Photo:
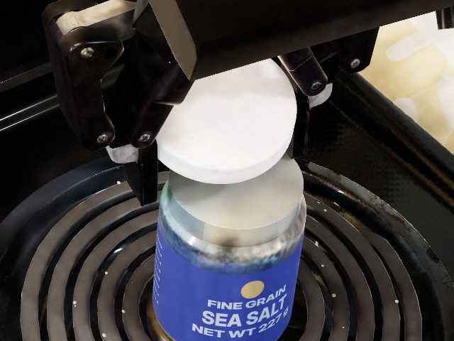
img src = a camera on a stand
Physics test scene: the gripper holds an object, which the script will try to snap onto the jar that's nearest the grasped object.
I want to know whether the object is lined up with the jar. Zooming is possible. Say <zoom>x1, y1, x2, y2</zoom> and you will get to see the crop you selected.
<zoom>40, 0, 320, 280</zoom>
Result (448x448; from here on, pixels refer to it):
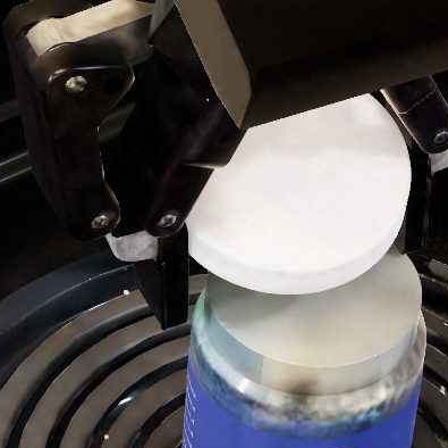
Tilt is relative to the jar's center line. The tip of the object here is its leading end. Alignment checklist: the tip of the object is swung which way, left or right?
left
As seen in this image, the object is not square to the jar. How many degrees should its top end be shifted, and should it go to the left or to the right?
3 degrees, to the left
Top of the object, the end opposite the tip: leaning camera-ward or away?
Camera-ward
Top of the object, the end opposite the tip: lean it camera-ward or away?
Away
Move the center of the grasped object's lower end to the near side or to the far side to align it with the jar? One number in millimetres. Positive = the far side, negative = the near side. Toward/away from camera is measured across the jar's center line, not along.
-8.9
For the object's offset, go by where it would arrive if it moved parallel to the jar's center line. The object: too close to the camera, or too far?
Too far
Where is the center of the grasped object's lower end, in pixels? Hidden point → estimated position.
(282, 188)
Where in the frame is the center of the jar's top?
(314, 286)
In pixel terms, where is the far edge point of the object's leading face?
(296, 86)
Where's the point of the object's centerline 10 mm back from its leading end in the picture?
(287, 166)
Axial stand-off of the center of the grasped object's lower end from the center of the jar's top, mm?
25.8 mm
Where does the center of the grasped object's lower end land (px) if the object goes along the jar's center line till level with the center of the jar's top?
(275, 258)
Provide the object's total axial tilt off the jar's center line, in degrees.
14
